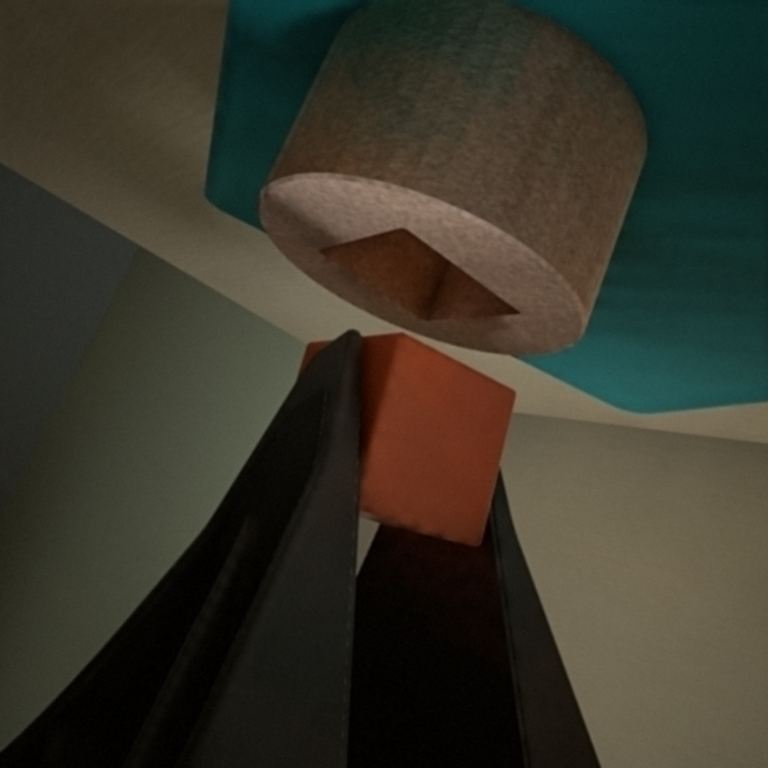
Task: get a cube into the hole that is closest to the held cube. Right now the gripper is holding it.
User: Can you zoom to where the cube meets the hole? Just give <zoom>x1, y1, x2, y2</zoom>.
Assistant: <zoom>270, 140, 700, 570</zoom>
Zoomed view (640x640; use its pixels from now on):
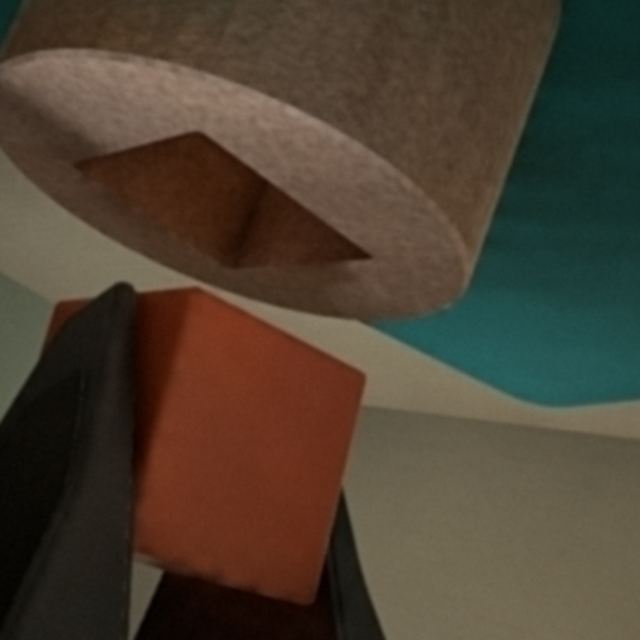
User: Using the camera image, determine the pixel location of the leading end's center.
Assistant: [208, 334]
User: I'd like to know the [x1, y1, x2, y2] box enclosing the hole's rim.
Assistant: [68, 129, 376, 269]
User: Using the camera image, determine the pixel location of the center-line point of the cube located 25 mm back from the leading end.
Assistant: [156, 525]
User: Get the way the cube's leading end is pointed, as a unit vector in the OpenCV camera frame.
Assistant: [0.27, -0.94, 0.21]
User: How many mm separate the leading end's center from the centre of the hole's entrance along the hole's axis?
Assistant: 15.5 mm
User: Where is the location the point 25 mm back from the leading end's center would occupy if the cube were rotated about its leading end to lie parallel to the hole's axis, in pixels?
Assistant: [134, 518]
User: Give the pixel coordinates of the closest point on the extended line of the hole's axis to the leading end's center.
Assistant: [172, 317]
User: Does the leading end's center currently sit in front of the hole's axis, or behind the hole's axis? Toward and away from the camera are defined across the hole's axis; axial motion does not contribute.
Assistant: behind
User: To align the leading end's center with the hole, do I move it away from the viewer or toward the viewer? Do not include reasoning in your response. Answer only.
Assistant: toward
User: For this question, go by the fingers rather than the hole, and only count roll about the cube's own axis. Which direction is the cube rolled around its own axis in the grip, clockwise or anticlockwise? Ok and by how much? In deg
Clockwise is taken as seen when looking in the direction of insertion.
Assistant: 0°
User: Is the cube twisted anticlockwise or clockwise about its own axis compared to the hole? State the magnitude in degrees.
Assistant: clockwise, 3°
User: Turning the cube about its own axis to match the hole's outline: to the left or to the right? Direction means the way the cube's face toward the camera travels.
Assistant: left
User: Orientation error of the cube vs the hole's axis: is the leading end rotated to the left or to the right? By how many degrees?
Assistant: left, 6°
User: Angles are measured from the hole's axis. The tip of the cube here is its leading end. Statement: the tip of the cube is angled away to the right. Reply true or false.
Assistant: false
